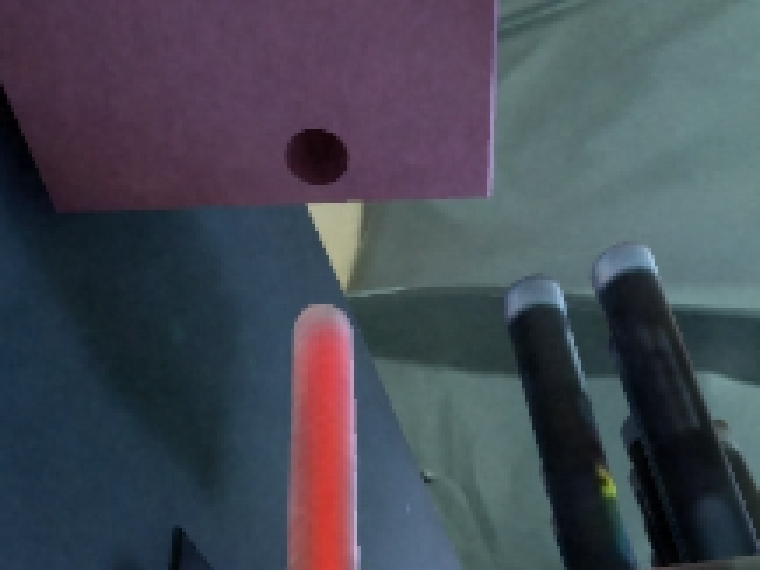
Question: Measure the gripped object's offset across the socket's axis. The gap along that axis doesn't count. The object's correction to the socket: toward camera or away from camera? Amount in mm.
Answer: Away from camera, 2.8 mm.
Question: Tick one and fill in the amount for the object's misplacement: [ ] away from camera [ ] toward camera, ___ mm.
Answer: Toward camera, 2.8 mm
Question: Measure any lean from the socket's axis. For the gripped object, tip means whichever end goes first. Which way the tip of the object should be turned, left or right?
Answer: It should be turned to the right.
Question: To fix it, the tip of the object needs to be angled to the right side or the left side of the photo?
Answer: It needs to be angled to the right side.
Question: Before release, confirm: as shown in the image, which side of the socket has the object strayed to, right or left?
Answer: Right
